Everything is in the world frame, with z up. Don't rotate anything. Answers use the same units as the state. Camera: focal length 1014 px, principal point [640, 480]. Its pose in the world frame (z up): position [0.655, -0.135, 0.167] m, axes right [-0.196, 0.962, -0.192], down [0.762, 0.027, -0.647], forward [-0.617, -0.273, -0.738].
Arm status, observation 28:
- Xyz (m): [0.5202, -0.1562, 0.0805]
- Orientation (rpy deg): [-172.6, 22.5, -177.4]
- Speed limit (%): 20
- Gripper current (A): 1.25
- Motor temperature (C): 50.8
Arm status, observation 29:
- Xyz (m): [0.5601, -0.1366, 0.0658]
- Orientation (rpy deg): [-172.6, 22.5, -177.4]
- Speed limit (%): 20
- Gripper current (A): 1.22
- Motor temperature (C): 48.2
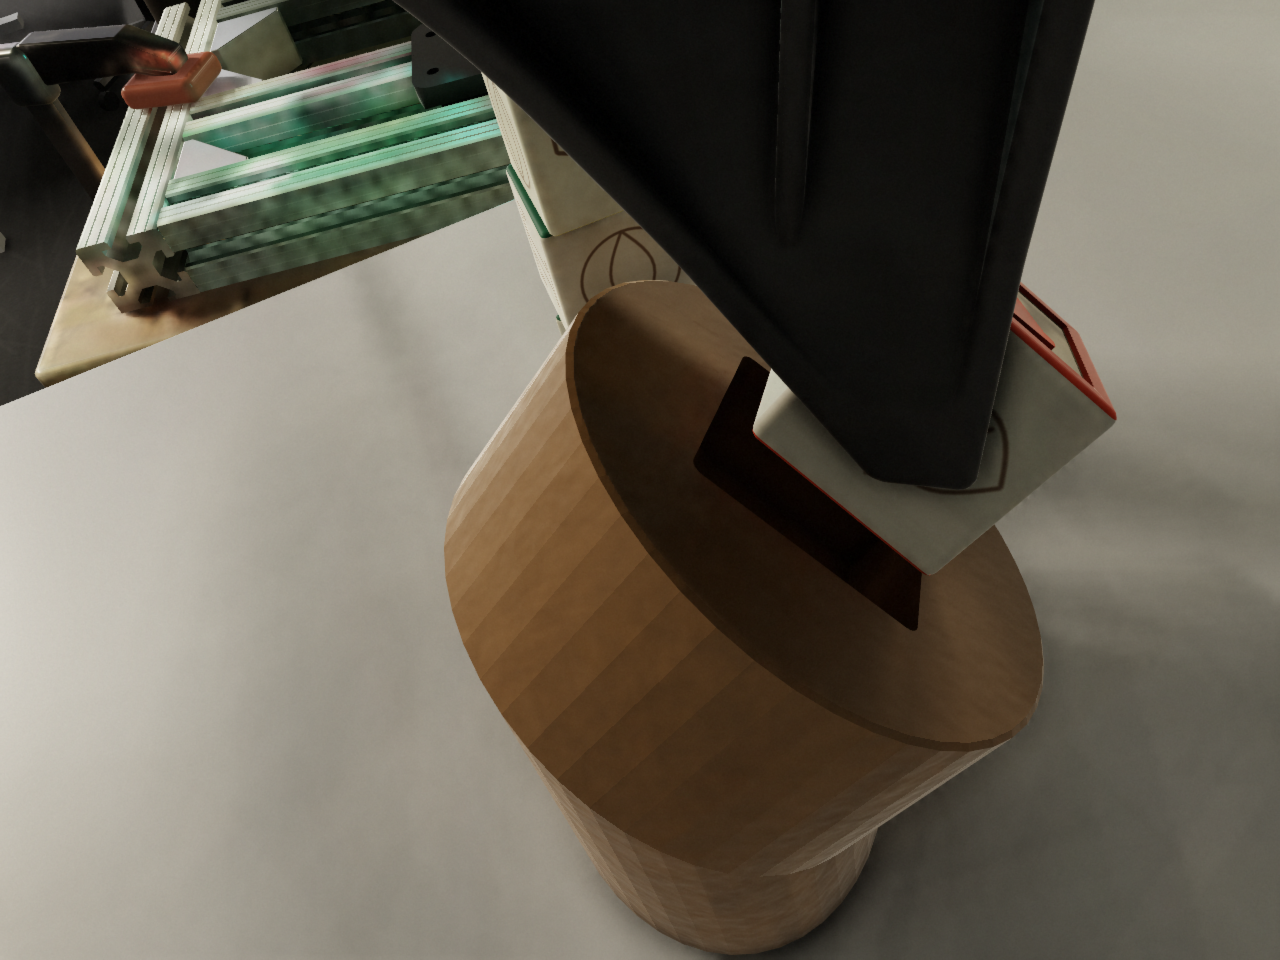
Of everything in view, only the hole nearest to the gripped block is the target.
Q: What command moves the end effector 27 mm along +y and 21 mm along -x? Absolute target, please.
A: [0.5391, -0.1096, 0.0658]
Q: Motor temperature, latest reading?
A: 48.2 C
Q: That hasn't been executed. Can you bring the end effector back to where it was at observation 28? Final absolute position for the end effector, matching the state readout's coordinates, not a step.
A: [0.5202, -0.1562, 0.0805]
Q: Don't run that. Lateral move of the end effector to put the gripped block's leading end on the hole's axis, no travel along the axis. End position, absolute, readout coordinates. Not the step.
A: [0.5603, -0.1366, 0.0659]
